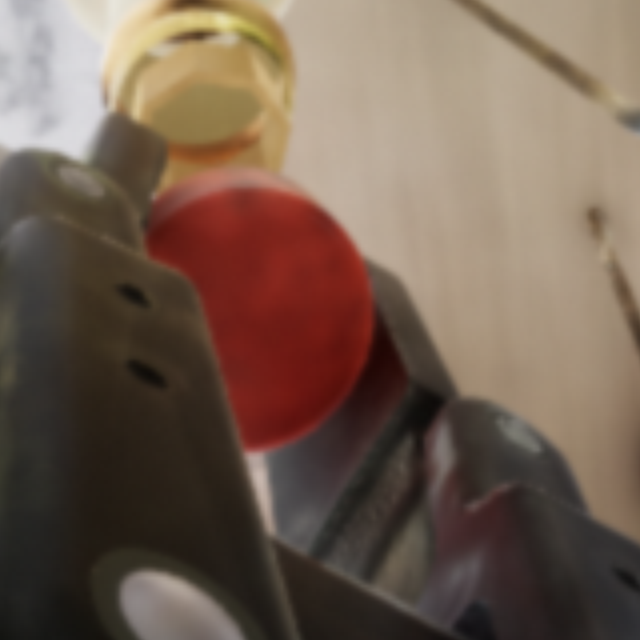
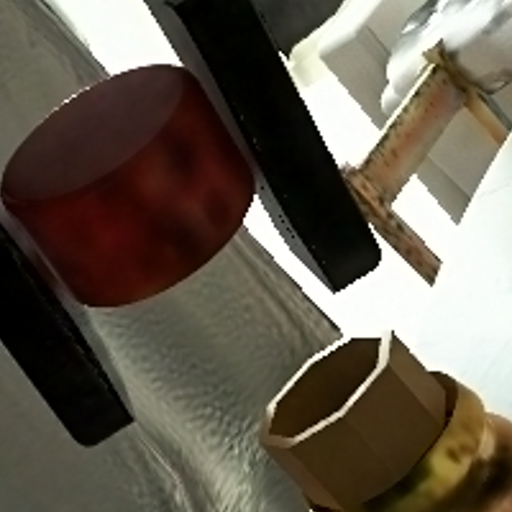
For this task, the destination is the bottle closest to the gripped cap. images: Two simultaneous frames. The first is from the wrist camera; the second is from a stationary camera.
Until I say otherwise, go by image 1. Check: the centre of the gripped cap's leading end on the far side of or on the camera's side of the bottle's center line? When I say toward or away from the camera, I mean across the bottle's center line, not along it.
Far side
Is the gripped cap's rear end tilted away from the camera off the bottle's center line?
No
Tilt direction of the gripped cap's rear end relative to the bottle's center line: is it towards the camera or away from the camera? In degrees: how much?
Towards, 18°
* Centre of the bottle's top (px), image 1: [211, 144]
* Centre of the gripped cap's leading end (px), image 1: [232, 286]
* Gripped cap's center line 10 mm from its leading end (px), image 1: [244, 312]
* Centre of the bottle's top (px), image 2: [324, 385]
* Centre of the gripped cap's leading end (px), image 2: [158, 229]
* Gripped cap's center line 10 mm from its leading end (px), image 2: [110, 160]
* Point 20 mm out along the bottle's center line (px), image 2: [209, 256]
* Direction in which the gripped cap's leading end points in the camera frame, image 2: [0.47, 0.71, 0.52]
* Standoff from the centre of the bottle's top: 25 mm
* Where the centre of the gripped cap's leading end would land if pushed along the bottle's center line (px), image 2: [304, 391]
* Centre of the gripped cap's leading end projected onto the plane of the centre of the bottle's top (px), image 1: [214, 171]
